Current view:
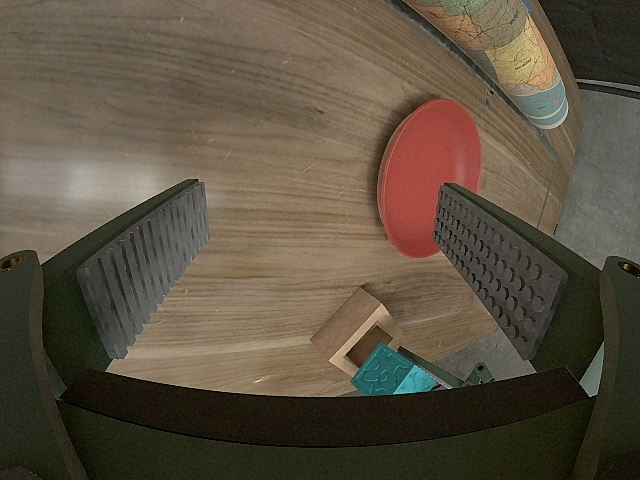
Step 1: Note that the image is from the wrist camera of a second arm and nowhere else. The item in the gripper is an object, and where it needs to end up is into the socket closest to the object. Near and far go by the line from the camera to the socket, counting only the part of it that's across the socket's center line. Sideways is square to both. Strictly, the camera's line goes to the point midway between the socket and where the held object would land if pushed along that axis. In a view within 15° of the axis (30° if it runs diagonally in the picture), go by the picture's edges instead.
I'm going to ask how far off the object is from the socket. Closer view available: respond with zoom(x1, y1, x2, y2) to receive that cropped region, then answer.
zoom(290, 280, 440, 430)
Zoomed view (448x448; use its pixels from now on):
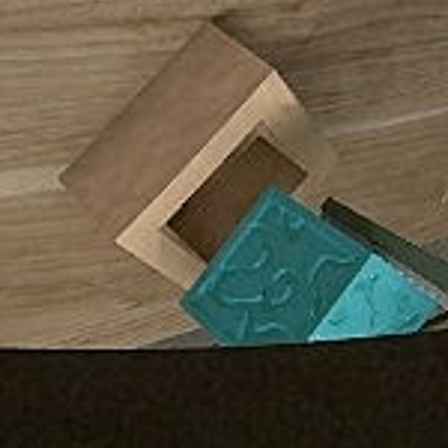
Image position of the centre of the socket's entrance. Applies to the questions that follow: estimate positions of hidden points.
[238, 201]
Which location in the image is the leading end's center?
[264, 269]
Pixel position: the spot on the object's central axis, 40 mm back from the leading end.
[339, 328]
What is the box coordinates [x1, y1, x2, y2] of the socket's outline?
[157, 117, 309, 274]
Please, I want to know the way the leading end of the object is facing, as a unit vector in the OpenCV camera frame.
[-0.46, -0.17, 0.87]
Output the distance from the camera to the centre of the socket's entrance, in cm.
34.6 cm
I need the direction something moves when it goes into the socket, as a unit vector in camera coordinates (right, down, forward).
[-0.53, -0.35, 0.77]
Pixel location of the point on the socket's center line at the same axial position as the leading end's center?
[289, 245]
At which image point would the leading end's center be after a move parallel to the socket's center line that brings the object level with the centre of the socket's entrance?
[214, 224]
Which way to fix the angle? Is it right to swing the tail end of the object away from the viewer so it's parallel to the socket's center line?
Yes
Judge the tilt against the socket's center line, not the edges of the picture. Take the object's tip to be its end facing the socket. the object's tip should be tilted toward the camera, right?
yes
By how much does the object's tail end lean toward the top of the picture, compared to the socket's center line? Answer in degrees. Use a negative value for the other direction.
3
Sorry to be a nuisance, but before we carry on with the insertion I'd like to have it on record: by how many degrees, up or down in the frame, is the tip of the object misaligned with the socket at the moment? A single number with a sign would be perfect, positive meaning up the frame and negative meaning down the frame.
-3°
